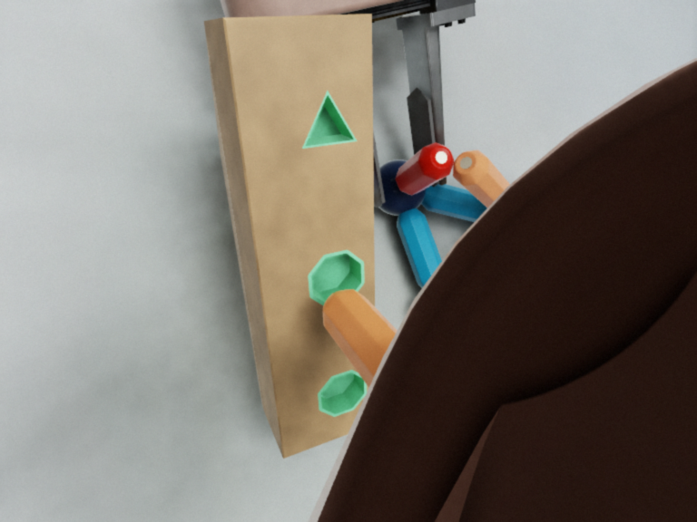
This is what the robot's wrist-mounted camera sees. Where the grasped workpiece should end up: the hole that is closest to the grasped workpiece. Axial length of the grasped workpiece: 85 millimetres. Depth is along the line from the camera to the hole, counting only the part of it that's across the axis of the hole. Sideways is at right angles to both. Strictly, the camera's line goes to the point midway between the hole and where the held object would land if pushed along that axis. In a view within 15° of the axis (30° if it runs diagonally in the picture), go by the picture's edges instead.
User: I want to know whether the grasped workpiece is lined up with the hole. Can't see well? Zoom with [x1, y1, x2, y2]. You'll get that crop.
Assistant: [270, 240, 420, 390]
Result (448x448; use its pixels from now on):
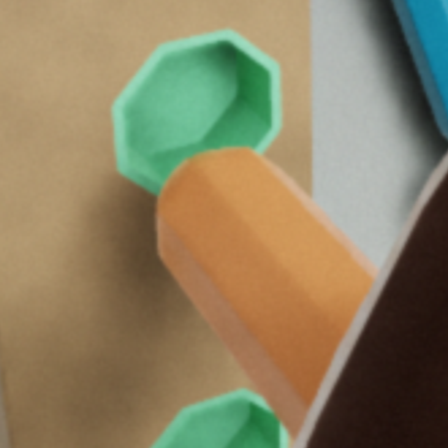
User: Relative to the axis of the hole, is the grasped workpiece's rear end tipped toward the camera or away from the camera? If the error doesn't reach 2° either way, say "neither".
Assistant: neither
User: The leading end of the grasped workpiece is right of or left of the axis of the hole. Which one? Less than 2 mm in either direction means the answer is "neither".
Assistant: Left
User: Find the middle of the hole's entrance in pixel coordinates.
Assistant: (199, 117)
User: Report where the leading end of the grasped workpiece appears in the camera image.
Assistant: (202, 190)
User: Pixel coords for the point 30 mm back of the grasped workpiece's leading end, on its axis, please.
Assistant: (313, 322)
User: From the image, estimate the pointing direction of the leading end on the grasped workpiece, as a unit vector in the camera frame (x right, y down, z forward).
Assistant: [-0.42, -0.40, 0.82]
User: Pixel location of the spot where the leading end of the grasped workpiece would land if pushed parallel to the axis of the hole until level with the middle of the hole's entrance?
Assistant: (157, 136)
